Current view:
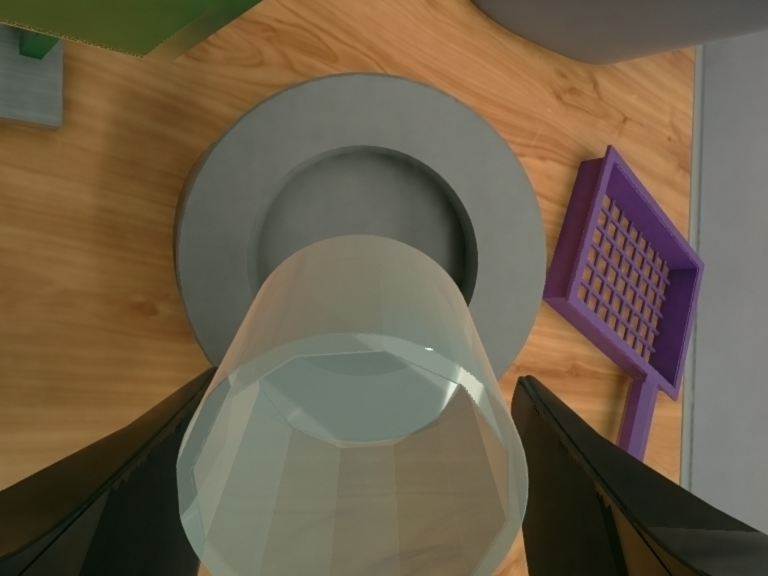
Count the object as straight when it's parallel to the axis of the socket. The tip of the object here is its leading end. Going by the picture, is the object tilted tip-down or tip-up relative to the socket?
tip-up

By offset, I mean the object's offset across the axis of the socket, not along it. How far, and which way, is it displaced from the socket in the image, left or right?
1.0 mm left

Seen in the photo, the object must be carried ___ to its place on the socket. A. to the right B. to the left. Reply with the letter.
A

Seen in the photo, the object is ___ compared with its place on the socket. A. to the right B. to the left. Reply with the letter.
B

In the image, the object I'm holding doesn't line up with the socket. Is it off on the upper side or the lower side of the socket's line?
lower
